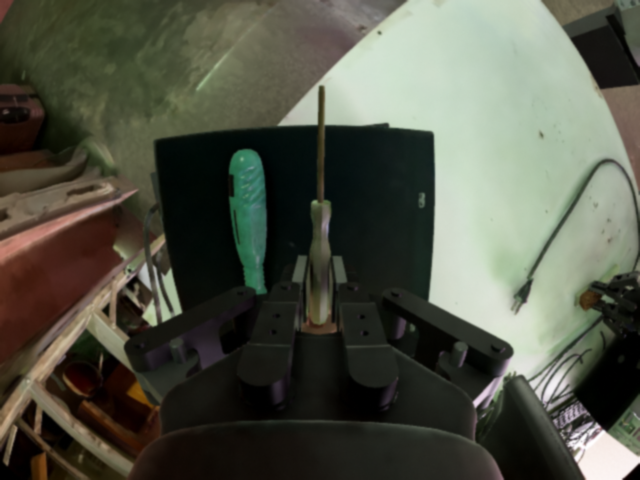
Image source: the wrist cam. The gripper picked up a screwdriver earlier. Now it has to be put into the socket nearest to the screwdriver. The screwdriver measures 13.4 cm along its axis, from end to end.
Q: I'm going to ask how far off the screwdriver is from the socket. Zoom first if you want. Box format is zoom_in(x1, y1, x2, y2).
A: zoom_in(270, 250, 370, 350)
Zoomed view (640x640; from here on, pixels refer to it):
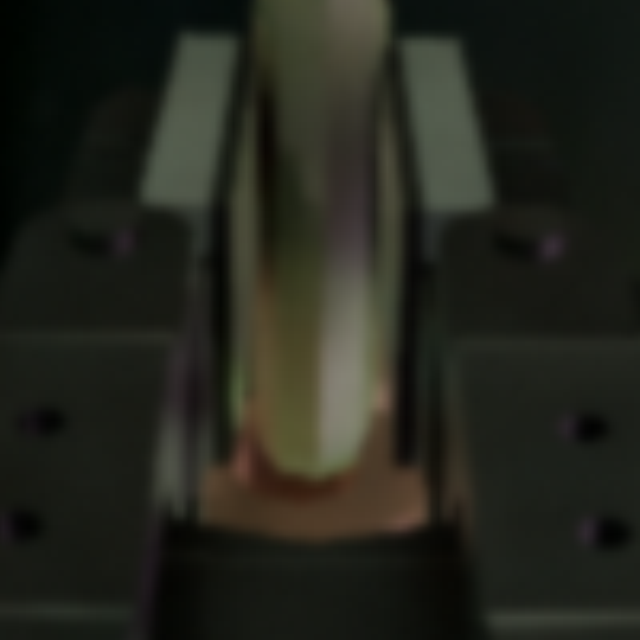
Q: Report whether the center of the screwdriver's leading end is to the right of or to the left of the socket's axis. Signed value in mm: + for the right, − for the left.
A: +2
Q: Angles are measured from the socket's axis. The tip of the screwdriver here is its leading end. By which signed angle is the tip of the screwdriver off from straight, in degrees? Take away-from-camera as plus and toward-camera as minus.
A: +8°
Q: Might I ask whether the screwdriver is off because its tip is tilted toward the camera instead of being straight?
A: No
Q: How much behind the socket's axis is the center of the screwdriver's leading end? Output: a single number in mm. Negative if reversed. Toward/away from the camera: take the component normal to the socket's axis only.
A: 0
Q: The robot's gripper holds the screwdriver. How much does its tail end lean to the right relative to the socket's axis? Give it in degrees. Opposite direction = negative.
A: 0
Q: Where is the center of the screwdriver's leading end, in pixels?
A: (313, 443)
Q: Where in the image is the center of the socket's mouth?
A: (296, 464)
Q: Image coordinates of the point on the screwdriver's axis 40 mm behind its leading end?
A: (316, 91)
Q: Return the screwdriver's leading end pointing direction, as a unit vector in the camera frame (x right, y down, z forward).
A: [-0.01, 0.91, 0.41]
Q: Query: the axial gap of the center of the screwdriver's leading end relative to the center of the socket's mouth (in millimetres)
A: 3 mm
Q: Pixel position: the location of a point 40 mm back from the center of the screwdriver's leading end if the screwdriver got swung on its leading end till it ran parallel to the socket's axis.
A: (312, 64)
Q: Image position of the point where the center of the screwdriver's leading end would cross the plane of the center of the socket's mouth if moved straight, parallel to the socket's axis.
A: (313, 466)
